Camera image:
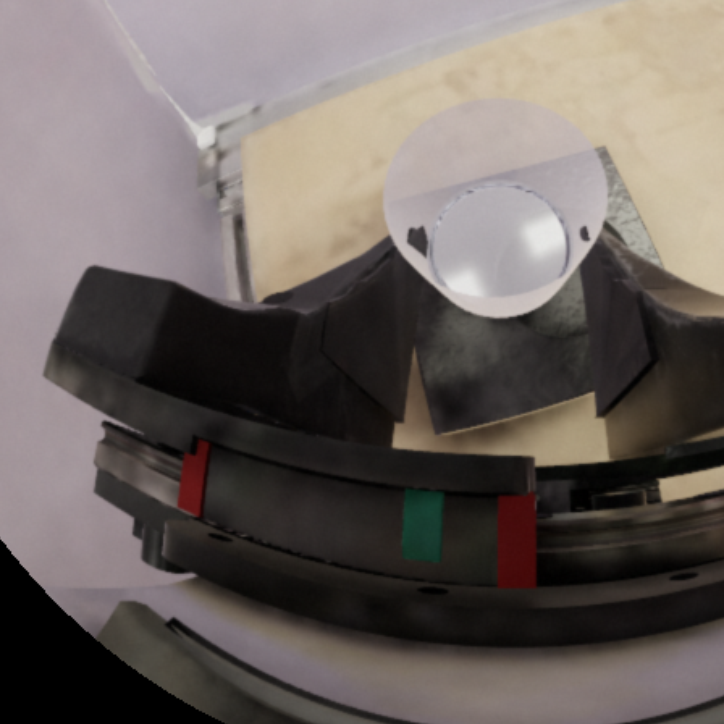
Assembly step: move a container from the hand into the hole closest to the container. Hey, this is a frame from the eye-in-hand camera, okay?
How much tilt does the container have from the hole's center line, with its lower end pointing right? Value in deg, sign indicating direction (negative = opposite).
-1

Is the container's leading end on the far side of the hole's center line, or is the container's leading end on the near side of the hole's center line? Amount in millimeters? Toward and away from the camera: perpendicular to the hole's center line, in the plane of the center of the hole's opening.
far side, 0.4 mm

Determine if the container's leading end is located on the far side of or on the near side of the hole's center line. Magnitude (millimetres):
far side, 0.4 mm

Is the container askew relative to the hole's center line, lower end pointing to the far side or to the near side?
far side

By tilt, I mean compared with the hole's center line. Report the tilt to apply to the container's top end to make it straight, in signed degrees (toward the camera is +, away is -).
-3°

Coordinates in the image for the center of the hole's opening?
[565, 268]

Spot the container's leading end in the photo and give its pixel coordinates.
[499, 246]

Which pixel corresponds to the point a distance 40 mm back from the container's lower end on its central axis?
[495, 195]

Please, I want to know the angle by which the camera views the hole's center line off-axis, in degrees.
21°

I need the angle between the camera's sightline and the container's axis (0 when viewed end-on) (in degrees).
21°

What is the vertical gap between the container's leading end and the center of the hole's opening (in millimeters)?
18.8 mm

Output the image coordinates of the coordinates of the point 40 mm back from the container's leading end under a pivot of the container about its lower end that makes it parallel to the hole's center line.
[492, 189]

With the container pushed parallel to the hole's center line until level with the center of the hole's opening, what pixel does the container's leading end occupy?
[502, 264]
